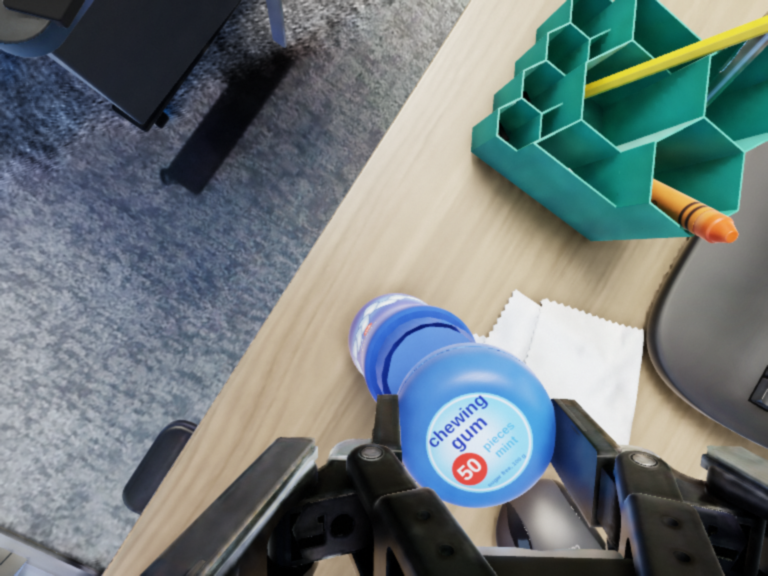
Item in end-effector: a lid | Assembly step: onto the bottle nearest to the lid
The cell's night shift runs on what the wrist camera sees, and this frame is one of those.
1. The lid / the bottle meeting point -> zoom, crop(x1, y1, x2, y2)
crop(320, 316, 580, 576)
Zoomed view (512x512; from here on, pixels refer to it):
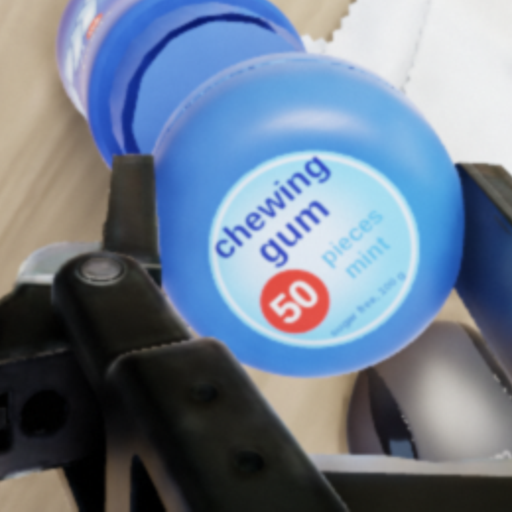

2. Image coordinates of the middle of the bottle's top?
(227, 116)

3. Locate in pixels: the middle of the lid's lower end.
(294, 196)

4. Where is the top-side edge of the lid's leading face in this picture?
(298, 50)

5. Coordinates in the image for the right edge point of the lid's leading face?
(447, 201)

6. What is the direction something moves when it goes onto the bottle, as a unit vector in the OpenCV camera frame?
[-0.17, -0.07, 0.98]

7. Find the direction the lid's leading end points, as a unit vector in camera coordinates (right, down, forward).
[0.04, -0.16, 0.99]

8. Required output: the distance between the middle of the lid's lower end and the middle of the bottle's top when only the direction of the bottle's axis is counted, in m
0.039 m

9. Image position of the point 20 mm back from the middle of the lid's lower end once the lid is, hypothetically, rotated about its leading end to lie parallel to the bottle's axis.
(337, 239)

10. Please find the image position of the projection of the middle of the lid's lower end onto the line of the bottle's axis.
(287, 171)

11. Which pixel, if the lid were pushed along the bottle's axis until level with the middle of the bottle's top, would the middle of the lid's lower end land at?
(232, 136)

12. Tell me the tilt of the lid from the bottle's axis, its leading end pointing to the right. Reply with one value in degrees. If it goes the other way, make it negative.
12

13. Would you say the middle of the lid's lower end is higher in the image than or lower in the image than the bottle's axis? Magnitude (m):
Lower, 0.005 m

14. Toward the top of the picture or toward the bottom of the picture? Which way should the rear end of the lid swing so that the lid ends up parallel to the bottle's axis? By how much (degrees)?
Up, 5°

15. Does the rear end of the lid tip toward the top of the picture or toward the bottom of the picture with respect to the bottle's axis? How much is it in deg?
Down, 5°
